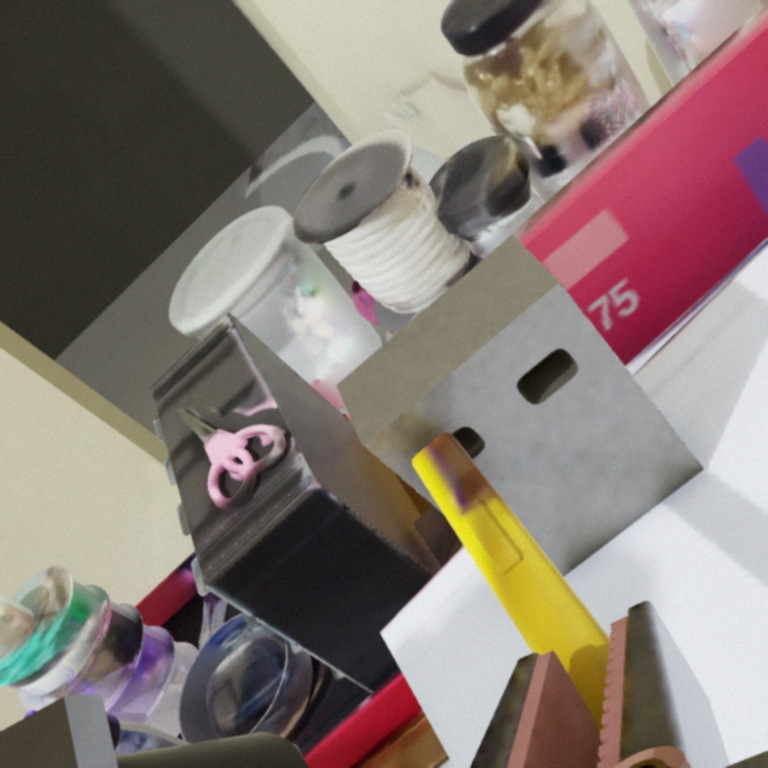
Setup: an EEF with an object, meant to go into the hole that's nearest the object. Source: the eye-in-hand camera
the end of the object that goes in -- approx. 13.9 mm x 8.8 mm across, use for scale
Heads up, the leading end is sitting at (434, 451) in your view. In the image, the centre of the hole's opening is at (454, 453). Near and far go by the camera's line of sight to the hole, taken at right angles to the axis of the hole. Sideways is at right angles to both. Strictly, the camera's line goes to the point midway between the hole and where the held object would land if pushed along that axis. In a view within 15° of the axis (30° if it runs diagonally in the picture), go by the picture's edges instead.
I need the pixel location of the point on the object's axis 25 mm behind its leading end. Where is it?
(466, 497)
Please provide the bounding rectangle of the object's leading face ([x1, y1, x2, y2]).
[412, 431, 455, 471]
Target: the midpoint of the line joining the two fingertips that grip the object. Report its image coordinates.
(610, 689)
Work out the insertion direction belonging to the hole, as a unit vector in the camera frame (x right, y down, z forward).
[-0.27, -0.52, 0.81]
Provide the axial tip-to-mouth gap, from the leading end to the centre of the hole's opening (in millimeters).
3 mm
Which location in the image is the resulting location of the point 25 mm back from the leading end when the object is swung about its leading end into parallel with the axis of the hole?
(465, 509)
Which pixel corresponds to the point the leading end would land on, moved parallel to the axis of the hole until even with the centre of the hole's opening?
(431, 446)
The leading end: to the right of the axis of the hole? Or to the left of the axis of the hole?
Left
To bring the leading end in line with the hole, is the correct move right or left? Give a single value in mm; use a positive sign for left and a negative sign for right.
-5
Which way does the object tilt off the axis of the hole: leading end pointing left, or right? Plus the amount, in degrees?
Left, 4 degrees
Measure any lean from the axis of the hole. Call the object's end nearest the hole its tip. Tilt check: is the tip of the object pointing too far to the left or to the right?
left
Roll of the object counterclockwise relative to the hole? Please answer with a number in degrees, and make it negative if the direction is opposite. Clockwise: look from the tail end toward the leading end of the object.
-3
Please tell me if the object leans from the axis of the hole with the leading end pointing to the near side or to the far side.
Far side
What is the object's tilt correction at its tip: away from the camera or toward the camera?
The tip needs 7° toward the camera.
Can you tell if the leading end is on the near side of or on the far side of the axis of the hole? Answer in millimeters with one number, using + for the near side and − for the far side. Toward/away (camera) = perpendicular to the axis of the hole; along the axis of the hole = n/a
6
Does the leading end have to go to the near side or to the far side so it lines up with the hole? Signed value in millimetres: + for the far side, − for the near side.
6
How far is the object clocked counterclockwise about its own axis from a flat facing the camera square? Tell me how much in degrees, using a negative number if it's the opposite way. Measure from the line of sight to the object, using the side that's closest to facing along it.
6
